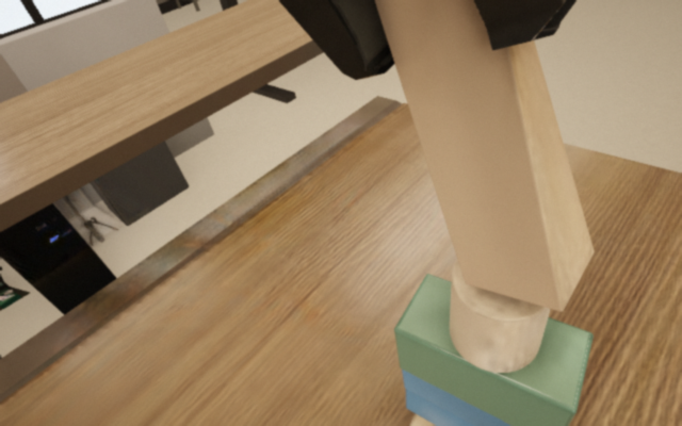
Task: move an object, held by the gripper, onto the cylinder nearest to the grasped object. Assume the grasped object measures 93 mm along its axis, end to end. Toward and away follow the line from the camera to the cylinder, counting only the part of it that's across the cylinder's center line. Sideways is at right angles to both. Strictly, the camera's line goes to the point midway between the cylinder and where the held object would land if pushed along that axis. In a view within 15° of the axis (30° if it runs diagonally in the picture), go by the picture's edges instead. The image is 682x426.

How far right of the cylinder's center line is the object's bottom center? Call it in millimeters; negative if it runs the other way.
6
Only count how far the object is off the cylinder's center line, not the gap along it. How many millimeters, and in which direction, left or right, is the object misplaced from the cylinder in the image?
6 mm, right
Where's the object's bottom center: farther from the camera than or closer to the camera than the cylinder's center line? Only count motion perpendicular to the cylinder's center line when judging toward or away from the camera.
closer
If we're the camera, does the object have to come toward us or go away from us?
away from us
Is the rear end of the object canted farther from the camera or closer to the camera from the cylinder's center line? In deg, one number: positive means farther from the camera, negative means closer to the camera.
4
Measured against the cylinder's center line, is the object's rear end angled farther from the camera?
yes
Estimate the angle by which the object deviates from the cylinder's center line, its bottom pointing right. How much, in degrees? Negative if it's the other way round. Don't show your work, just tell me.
20
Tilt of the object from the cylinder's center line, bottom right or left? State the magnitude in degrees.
right, 20°
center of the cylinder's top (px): (501, 277)
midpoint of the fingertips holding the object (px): (462, 46)
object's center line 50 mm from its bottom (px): (471, 111)
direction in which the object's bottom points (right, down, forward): [0.44, 0.78, 0.44]
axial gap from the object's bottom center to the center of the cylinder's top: 8 mm
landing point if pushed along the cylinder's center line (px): (521, 291)
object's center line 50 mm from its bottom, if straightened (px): (561, 109)
